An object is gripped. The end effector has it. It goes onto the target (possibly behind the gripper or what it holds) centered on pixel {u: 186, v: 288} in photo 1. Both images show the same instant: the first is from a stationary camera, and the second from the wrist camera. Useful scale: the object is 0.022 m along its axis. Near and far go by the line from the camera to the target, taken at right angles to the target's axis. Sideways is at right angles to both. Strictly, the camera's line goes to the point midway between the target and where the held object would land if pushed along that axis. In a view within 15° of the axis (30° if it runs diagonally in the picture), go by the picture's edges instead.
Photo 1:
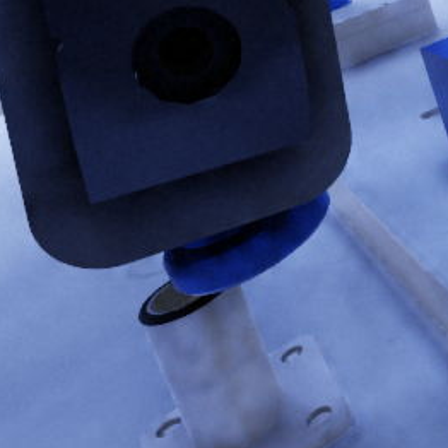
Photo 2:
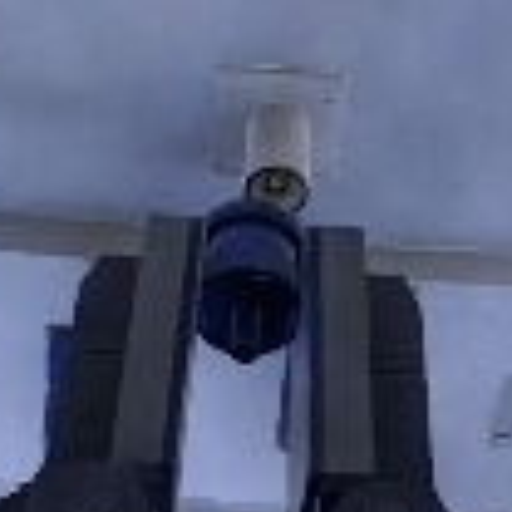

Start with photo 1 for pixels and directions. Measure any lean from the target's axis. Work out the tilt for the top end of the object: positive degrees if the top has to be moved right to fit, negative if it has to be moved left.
+5°
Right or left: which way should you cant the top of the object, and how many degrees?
Right, 5 degrees
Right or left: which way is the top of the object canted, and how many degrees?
Left, 5 degrees
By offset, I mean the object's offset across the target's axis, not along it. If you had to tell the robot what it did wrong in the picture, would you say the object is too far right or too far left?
I'd say it's too far right.
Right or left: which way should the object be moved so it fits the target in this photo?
left
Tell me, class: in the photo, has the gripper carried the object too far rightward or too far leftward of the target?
It has carried it too far rightward.
